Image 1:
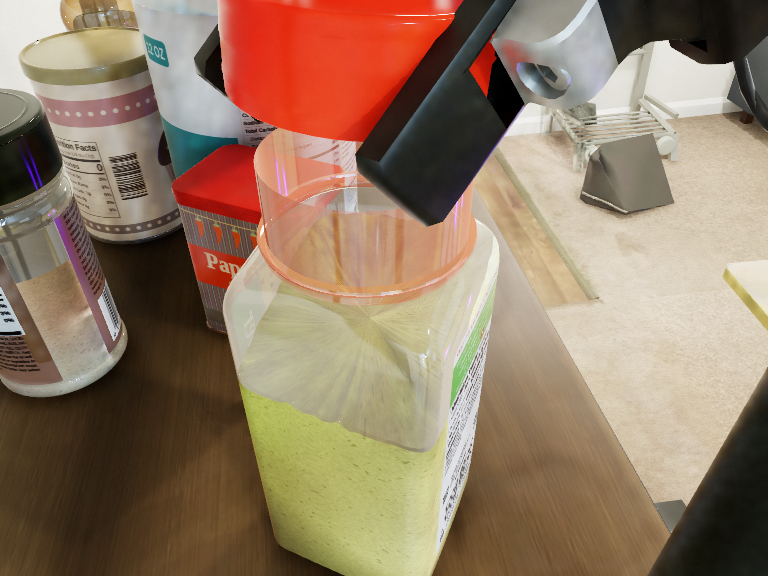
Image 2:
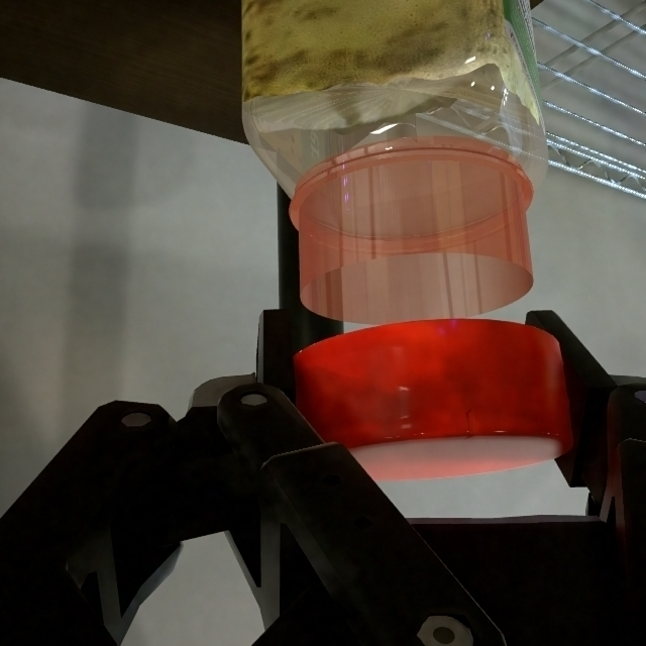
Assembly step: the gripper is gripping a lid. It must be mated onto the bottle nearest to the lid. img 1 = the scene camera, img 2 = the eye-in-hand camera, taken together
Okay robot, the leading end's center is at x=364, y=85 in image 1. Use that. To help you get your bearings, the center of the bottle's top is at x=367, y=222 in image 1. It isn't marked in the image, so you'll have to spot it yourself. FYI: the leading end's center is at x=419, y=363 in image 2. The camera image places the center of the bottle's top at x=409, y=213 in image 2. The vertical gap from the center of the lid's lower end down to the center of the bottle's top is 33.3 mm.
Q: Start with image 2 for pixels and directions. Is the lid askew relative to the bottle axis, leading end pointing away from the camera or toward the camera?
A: Away
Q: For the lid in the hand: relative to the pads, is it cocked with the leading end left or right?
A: Left
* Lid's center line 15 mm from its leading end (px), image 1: x=367, y=6
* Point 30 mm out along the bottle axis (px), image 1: x=364, y=100
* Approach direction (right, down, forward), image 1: [0.00, 0.77, 0.64]
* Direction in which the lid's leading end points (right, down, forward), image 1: [-0.06, 0.79, 0.61]
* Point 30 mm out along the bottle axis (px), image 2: x=418, y=348
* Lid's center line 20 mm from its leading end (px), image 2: x=429, y=461
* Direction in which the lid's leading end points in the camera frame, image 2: [-0.05, -0.94, 0.33]
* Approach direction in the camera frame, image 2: [-0.03, -0.96, 0.27]
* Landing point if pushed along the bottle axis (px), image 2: x=409, y=213
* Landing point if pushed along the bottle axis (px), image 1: x=367, y=222
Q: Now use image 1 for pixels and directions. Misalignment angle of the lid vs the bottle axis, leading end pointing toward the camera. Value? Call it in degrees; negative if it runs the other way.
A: 1
